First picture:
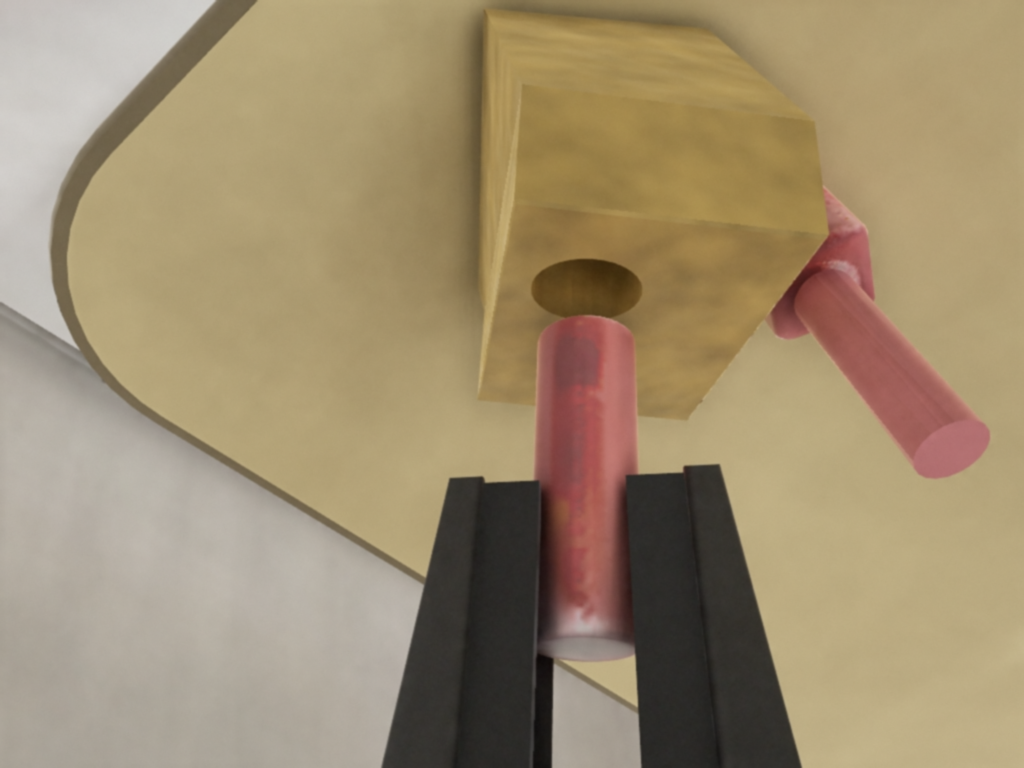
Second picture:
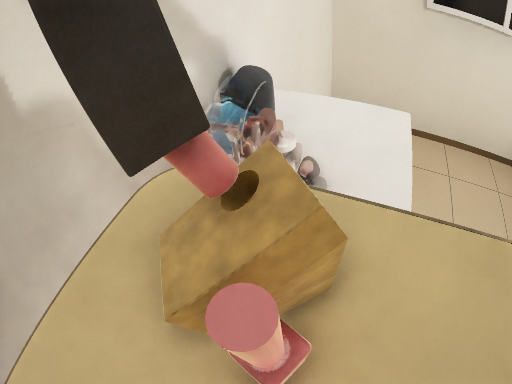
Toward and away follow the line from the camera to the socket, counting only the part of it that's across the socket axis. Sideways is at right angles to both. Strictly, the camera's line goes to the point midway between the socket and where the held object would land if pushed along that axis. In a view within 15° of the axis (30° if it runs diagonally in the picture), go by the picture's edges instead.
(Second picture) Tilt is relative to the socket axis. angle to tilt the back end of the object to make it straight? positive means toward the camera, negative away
-1.6°

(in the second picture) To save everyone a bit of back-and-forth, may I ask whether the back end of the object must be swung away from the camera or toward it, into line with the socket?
Away

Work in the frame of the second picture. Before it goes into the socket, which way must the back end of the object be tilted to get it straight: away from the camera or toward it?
The back end must be tilted 1.6° away from the camera.

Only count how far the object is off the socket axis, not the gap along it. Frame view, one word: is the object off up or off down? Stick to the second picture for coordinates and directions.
down

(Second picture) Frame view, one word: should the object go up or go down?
up

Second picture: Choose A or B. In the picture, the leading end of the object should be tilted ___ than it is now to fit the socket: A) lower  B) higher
B

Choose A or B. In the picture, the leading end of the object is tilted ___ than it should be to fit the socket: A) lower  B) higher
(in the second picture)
A

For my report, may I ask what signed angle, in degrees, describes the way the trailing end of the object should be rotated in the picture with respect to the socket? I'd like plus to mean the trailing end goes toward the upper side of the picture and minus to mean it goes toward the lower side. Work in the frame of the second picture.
-4.5°
